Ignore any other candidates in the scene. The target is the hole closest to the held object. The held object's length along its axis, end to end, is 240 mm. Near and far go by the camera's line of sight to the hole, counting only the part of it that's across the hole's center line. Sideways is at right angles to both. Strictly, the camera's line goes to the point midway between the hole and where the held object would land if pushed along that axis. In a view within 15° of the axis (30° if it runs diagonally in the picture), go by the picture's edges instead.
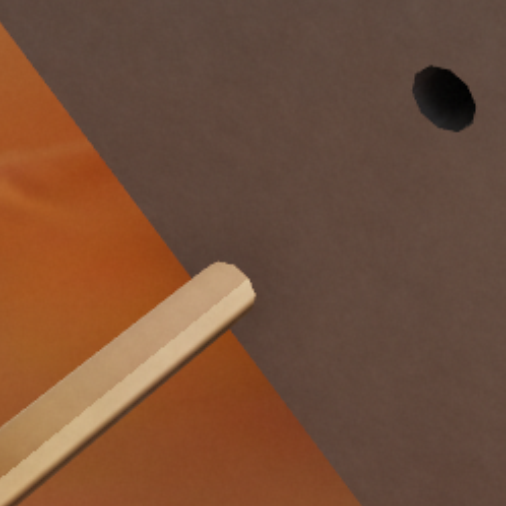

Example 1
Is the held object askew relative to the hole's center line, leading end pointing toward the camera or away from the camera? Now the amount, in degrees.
Away, 3°
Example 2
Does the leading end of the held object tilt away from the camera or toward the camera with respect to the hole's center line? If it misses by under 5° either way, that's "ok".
ok
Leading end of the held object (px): (228, 289)
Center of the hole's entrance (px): (443, 99)
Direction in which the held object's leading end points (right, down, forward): [0.40, -0.40, 0.83]
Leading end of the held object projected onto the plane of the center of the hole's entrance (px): (443, 103)
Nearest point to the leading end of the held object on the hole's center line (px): (229, 284)
